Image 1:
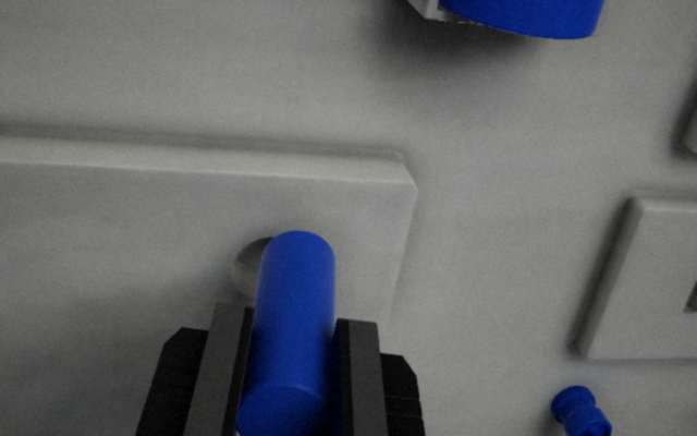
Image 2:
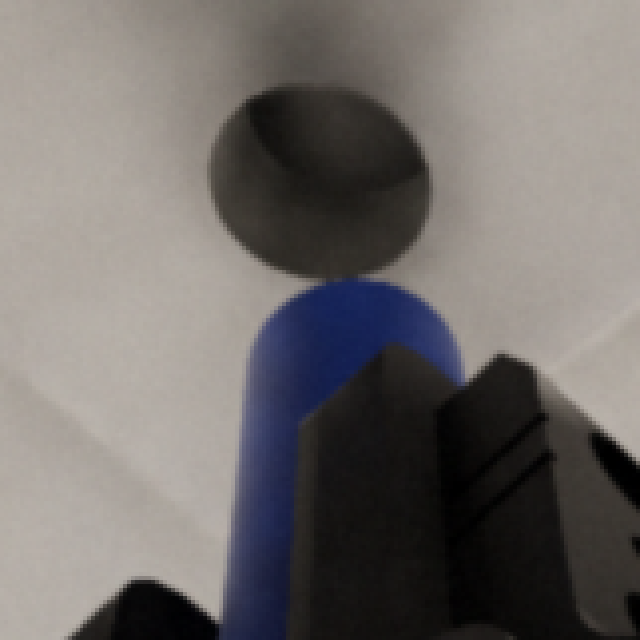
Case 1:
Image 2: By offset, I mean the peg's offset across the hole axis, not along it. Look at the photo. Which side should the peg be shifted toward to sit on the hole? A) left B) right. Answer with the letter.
A
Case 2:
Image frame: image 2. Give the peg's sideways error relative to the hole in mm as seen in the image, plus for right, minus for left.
+7 mm
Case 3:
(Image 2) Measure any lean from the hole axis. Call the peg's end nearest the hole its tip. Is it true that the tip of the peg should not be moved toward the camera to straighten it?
No
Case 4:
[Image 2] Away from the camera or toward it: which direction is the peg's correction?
Toward the camera.
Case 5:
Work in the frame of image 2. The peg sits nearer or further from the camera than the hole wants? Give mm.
Further, 8 mm.
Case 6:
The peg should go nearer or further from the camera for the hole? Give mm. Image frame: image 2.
Nearer, 8 mm.
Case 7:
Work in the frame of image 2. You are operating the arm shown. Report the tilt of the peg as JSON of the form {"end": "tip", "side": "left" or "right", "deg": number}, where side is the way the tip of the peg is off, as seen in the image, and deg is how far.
{"end": "tip", "side": "left", "deg": 6}
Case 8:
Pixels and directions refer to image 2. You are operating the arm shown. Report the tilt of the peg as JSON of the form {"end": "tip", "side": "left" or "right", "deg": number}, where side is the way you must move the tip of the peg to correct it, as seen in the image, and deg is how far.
{"end": "tip", "side": "right", "deg": 6}
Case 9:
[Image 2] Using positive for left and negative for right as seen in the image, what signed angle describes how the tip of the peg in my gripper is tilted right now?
6°
